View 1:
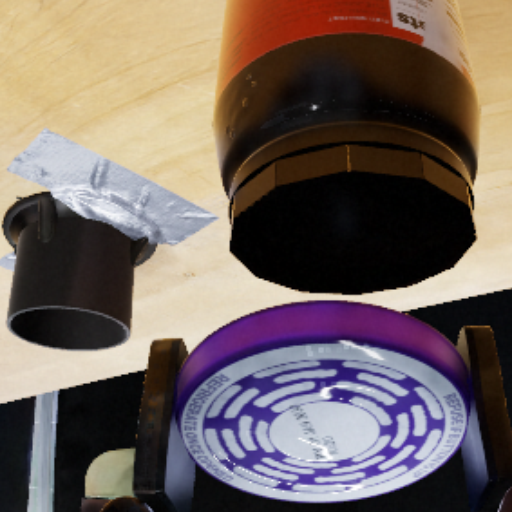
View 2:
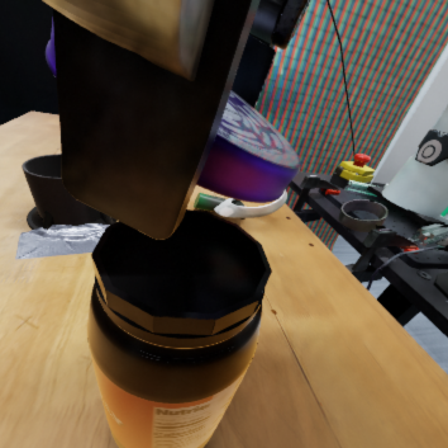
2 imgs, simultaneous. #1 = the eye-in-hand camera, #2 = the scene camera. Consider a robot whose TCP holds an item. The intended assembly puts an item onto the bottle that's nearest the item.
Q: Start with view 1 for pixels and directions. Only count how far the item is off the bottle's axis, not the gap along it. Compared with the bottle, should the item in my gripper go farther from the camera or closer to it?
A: It should go closer to the camera.

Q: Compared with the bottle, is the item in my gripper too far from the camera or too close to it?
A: It's too far from the camera.

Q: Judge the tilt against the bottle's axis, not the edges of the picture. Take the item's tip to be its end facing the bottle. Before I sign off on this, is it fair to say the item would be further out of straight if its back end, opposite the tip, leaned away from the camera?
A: No

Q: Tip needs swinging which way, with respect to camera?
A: Toward the camera.
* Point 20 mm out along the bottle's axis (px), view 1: (358, 322)
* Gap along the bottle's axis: 36.9 mm
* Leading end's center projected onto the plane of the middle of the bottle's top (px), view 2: (178, 231)
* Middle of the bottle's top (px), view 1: (353, 244)
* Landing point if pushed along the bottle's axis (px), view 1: (318, 258)
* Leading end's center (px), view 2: (189, 122)

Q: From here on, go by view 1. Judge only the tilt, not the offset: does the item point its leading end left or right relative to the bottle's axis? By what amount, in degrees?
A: 1° left
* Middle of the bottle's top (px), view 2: (186, 248)
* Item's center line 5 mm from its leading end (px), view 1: (323, 421)
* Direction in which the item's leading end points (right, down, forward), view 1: [-0.06, -0.76, 0.65]
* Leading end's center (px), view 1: (323, 403)
